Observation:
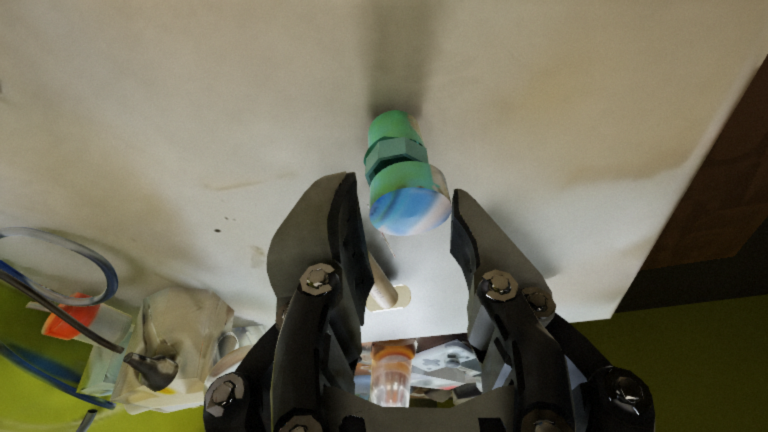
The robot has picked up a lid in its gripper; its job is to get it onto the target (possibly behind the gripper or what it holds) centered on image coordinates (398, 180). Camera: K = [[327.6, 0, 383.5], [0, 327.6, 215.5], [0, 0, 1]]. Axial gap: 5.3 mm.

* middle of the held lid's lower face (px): (407, 189)
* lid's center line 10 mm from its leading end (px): (408, 208)
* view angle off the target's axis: 44.5°
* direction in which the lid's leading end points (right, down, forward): [0.01, -0.81, 0.59]
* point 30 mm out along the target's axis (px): (400, 239)
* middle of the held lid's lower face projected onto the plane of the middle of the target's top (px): (406, 180)
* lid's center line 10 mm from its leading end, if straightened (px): (408, 207)
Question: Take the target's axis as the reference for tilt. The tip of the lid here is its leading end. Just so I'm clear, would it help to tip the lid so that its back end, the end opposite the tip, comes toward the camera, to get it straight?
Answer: Yes
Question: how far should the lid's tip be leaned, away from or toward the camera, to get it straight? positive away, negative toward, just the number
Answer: +3.0°
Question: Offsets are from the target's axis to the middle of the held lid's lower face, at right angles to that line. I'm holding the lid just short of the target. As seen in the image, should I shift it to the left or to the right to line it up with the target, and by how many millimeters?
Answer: To the left, 3.3 mm
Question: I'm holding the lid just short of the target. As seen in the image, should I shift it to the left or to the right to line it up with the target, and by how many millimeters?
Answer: To the left, 3.3 mm
